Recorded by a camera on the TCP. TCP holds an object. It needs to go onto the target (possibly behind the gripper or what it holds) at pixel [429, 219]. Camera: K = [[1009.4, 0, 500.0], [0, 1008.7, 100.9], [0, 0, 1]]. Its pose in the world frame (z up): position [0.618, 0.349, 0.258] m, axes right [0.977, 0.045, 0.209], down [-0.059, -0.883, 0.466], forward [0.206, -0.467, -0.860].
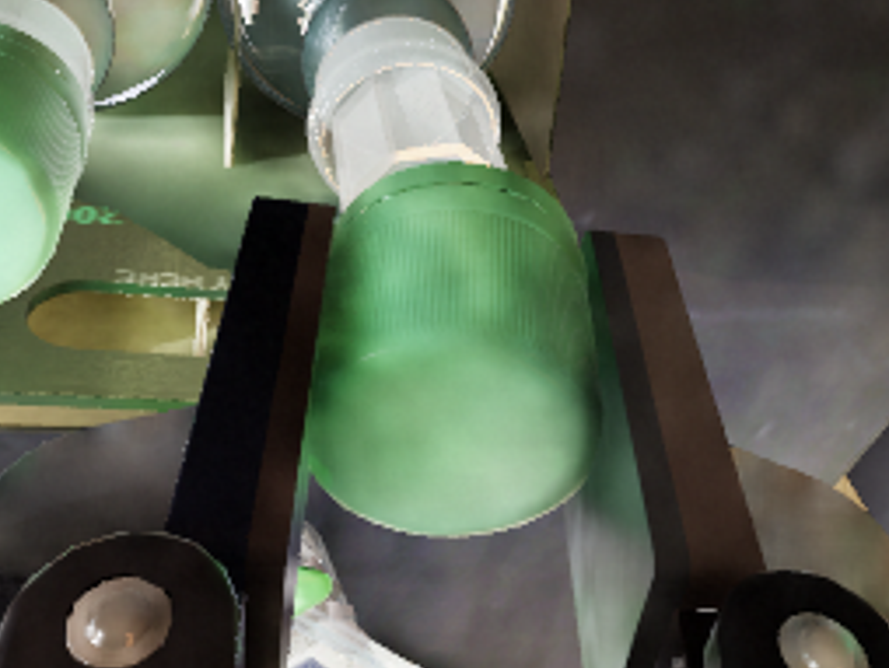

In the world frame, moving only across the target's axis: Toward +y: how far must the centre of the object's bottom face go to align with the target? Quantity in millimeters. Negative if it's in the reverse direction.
-4.9

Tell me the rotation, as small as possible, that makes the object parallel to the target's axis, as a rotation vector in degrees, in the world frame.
[-5, 10, 0]

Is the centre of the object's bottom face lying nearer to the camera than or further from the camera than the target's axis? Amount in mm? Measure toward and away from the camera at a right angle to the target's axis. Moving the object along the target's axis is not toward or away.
nearer, 4.7 mm

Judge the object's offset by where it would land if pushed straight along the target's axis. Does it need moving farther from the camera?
Yes.

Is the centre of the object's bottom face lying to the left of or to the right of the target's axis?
right

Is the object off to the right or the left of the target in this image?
The right

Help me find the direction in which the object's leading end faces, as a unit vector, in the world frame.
[0.17, 0.09, -0.98]

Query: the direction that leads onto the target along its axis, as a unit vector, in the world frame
[0.00, 0.00, -1.00]

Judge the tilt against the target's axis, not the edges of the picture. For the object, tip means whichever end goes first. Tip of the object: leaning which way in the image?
Right

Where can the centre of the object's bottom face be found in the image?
(454, 260)

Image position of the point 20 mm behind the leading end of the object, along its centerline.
(453, 424)

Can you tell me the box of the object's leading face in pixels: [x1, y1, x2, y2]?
[328, 159, 578, 348]

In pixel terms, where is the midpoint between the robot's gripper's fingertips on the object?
(450, 293)

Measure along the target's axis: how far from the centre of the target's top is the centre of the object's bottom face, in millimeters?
14.4 mm

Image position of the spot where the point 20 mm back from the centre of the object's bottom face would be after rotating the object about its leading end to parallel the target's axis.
(496, 406)

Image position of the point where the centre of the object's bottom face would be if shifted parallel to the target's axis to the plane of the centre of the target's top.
(432, 182)
